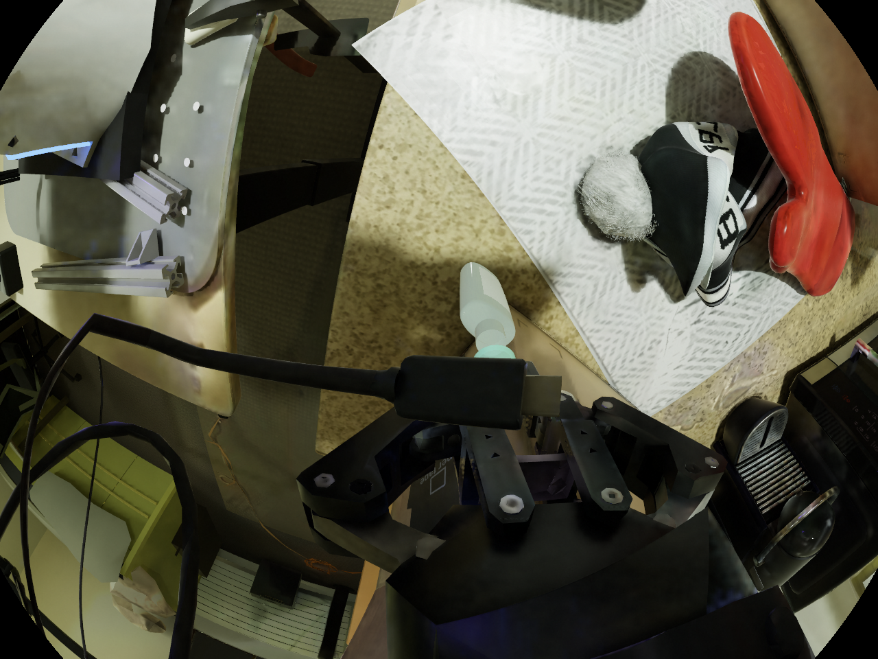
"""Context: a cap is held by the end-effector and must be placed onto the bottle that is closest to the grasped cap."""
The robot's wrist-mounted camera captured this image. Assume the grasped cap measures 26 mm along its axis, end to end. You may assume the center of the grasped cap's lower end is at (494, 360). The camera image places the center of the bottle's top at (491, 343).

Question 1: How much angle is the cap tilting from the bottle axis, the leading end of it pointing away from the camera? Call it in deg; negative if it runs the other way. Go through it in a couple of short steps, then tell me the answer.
Leading end at (494, 360)
10 mm back along its center line: (496, 374)
If it were straight, that would be at (495, 372)
The difference has a component of 2.5 px away from the camera
At about 1.61 px/mm, that's 2.5 / 1.61 = 1.6 mm
Its rear end leans asin(1.6 / 10) = 9° that way, so its leading end points toward the camera
So: -9
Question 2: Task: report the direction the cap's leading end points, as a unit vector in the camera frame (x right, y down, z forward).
[0.01, -0.61, 0.80]
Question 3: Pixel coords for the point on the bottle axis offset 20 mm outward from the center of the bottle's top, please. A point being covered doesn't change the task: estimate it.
(494, 363)
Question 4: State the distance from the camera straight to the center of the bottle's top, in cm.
19.5 cm
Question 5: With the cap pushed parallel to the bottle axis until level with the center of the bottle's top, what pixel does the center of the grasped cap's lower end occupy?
(491, 343)
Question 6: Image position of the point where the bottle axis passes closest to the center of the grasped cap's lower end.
(494, 360)
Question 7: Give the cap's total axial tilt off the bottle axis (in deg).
9 degrees
